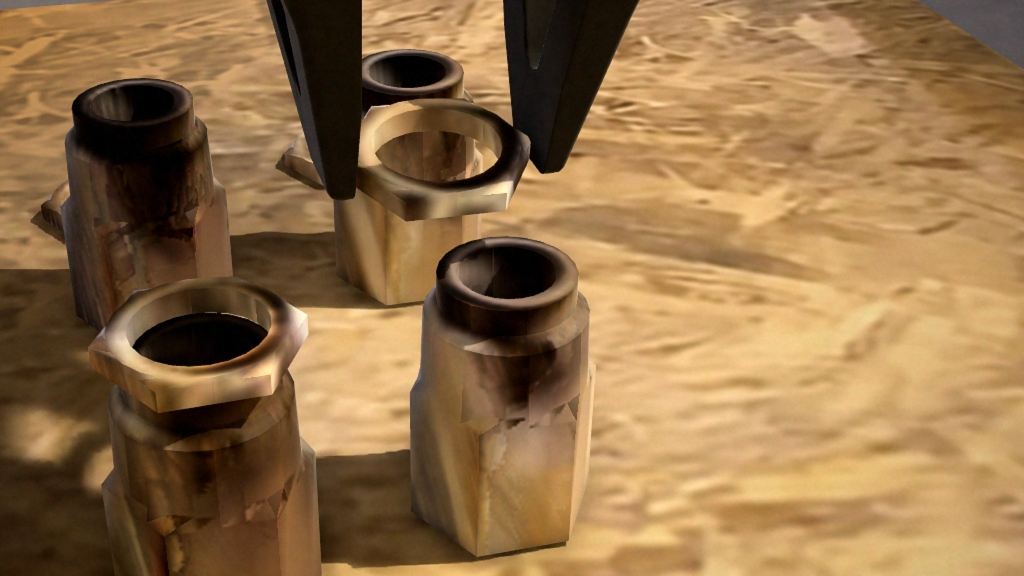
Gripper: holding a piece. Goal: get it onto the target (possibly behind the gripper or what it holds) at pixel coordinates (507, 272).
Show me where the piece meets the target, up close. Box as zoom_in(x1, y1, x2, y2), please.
zoom_in(150, 10, 580, 440)
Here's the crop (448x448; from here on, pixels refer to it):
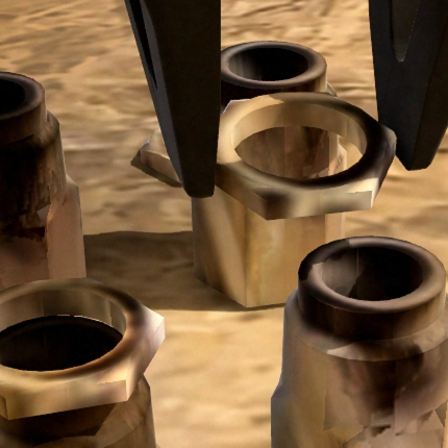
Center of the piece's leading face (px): (298, 162)
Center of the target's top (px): (372, 273)
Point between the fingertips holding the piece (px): (300, 165)
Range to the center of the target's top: 22.4 cm
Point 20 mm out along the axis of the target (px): (376, 147)
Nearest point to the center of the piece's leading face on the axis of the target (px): (374, 194)

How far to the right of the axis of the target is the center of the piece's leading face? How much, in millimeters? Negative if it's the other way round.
-10.8

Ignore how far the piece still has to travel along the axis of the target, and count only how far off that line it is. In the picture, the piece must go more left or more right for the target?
More right

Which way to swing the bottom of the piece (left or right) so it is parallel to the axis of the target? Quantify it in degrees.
2.2° right

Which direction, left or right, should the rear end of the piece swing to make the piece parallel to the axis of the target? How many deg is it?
2.2° left

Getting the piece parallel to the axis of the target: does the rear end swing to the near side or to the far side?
Far side

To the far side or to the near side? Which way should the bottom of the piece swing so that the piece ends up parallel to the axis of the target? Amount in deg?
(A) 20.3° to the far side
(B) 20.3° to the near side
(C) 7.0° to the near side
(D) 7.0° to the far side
C

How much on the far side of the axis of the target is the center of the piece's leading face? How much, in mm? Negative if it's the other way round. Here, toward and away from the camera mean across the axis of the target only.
8.9

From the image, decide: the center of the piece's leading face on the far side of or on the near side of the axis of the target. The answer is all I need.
Far side
